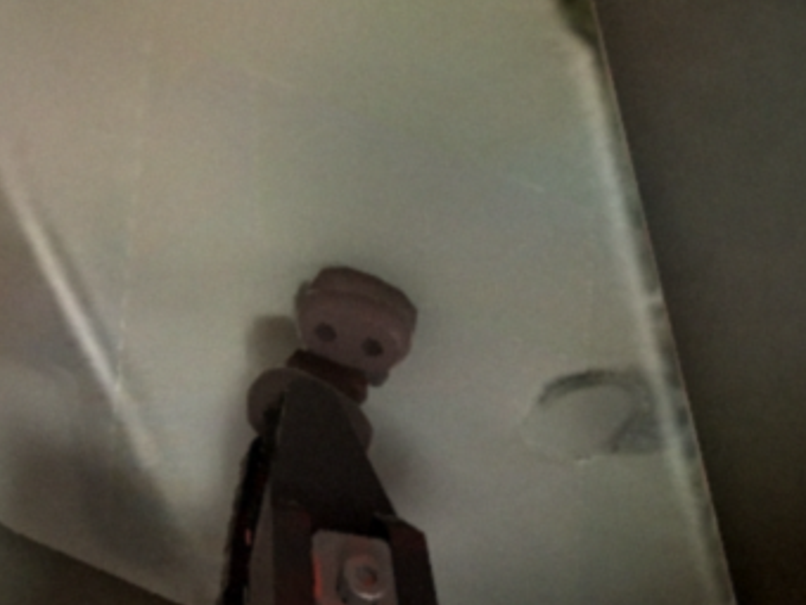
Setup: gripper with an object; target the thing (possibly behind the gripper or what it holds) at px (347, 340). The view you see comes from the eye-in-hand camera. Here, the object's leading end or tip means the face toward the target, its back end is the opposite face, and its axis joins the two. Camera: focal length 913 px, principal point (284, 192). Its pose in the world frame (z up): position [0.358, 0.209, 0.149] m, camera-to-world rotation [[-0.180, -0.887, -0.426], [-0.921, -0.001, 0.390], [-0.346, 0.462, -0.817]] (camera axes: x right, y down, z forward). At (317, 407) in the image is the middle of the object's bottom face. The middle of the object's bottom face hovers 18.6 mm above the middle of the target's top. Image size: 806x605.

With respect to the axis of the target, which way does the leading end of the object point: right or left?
right
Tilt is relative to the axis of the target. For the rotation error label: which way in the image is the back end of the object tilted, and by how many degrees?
Left, 6°
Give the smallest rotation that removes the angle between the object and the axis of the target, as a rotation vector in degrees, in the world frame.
[5, -4, 0]
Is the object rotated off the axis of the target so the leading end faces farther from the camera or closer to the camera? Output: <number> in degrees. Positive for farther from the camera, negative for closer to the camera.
1
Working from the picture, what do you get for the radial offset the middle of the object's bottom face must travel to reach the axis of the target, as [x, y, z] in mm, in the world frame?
[0.3, 0.2, 0.0]
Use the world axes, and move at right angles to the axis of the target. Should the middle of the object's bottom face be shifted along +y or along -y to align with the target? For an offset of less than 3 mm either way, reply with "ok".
ok
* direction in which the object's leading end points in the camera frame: [0.44, -0.40, 0.81]
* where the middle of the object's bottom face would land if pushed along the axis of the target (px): (349, 341)
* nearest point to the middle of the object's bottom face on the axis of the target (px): (315, 406)
